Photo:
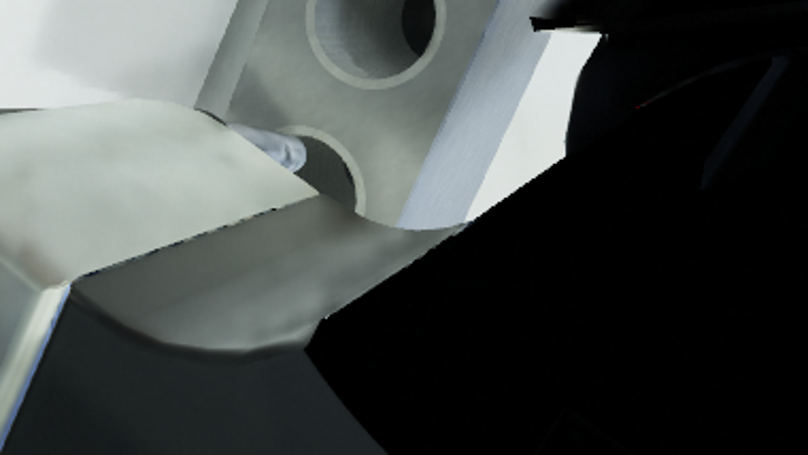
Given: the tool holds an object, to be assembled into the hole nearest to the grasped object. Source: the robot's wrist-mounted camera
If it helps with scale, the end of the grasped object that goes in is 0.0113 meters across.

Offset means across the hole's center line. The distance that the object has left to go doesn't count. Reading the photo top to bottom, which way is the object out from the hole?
Toward the top
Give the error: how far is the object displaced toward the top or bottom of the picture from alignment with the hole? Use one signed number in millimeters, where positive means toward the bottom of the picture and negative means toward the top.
-5 mm
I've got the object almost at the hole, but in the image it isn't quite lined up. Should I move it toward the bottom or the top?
bottom
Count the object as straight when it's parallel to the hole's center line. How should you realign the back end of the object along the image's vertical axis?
Tilt it down
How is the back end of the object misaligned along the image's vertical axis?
Tilted up
